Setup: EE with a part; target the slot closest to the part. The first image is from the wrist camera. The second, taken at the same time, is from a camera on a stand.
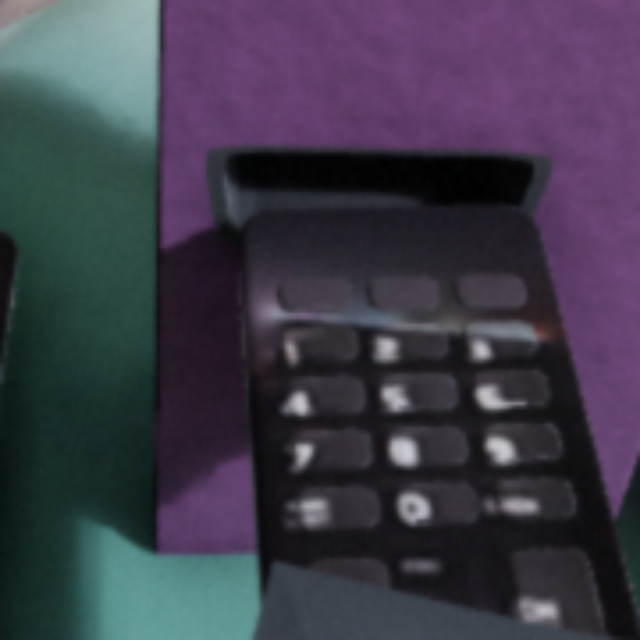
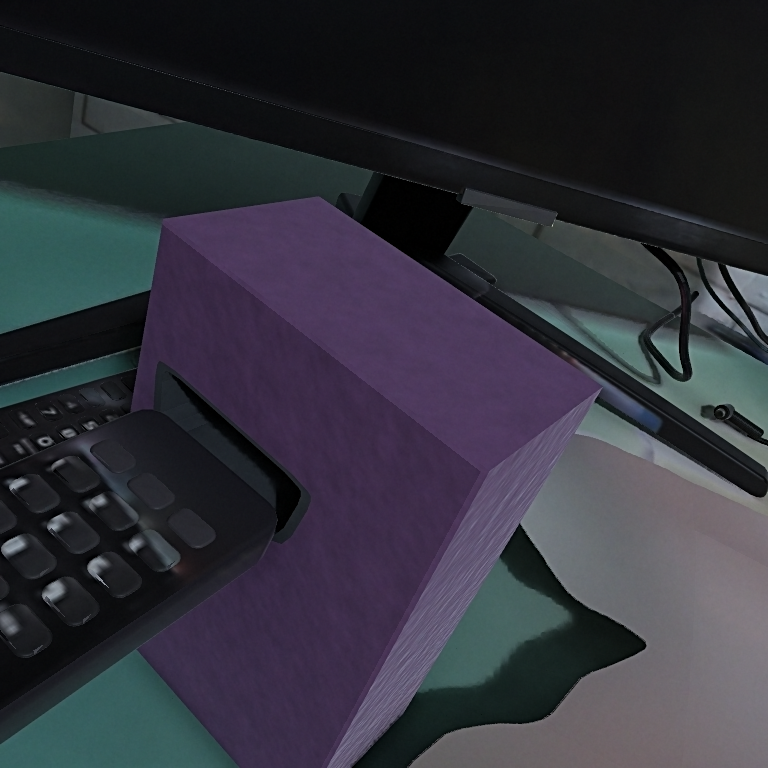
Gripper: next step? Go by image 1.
Tilt the part's tail end 3° towards the camera, pivoting on its leading end. Shift the part 0.0060 m towards the camera. Then slide it straight in.
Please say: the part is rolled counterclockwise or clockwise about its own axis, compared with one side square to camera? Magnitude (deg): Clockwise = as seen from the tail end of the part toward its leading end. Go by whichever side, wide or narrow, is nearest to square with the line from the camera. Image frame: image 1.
Clockwise, 11°
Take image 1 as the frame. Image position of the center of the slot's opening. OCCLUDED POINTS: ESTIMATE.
(376, 201)
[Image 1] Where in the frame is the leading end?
(383, 239)
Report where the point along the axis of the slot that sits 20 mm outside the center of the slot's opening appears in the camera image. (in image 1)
(389, 293)
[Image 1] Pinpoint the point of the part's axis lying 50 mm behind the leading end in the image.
(425, 510)
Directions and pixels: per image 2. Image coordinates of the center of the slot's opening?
(222, 454)
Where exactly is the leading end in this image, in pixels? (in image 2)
(213, 480)
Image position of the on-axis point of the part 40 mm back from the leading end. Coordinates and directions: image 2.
(56, 568)
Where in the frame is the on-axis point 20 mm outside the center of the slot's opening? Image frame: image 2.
(150, 488)
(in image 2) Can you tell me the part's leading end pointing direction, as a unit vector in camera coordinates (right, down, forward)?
[0.60, -0.33, 0.73]
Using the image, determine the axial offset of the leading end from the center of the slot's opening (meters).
0.0024 m
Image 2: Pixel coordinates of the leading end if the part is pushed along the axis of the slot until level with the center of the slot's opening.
(221, 476)
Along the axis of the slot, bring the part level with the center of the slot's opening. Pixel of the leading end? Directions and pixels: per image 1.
(381, 229)
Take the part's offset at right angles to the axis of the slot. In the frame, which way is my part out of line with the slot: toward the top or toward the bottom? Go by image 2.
bottom
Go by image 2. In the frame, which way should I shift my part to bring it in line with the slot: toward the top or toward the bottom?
top
